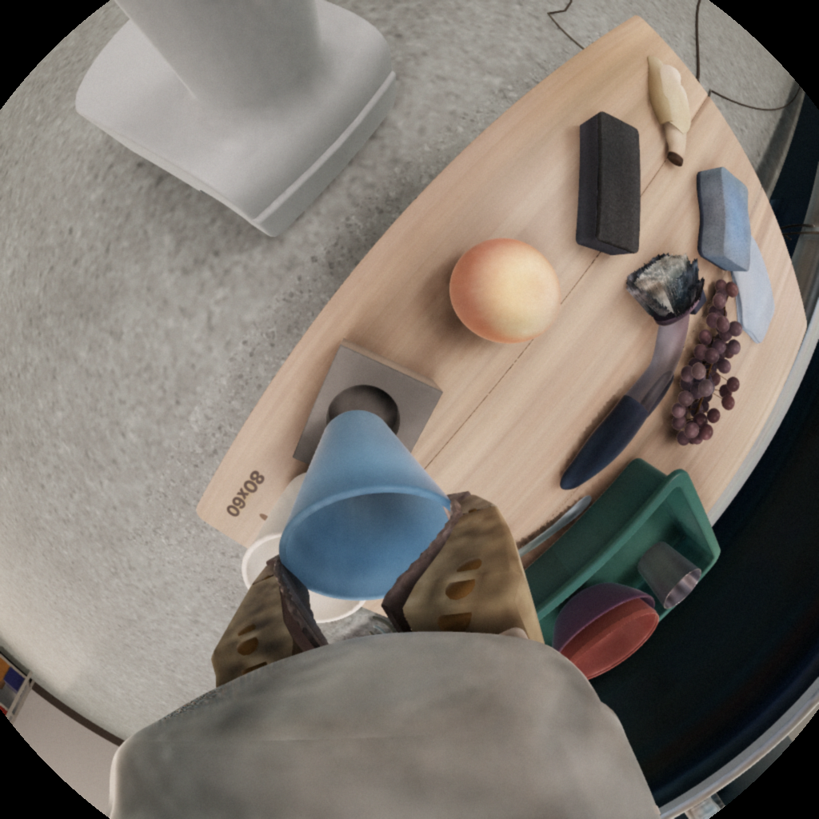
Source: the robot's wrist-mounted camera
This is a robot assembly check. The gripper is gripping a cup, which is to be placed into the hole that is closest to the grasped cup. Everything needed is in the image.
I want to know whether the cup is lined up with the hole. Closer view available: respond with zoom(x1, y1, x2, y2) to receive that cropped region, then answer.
zoom(250, 320, 500, 570)
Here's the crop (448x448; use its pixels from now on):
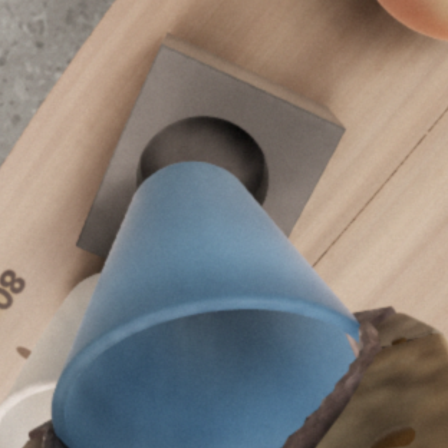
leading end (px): (189, 209)
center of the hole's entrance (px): (202, 181)
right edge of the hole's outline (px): (268, 182)
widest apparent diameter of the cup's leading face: 116 px
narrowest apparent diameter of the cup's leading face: 94 px
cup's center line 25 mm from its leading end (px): (196, 253)
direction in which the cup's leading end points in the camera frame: [-0.21, -0.51, 0.84]
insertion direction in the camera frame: [-0.13, -0.31, 0.94]
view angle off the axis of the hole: 20 deg
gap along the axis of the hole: 18.5 mm
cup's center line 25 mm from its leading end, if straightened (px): (188, 239)
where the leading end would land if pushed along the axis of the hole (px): (190, 191)

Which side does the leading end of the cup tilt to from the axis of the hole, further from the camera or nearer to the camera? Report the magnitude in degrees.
13 deg nearer

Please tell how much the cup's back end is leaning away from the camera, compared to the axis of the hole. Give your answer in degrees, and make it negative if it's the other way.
13

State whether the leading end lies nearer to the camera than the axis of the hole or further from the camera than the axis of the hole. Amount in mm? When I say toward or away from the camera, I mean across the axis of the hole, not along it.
4.3 mm further

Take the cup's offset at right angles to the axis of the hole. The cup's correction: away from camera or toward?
Toward the camera.

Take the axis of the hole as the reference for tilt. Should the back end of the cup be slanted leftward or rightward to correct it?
It should be slanted leftward.

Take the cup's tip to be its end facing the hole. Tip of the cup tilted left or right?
Left
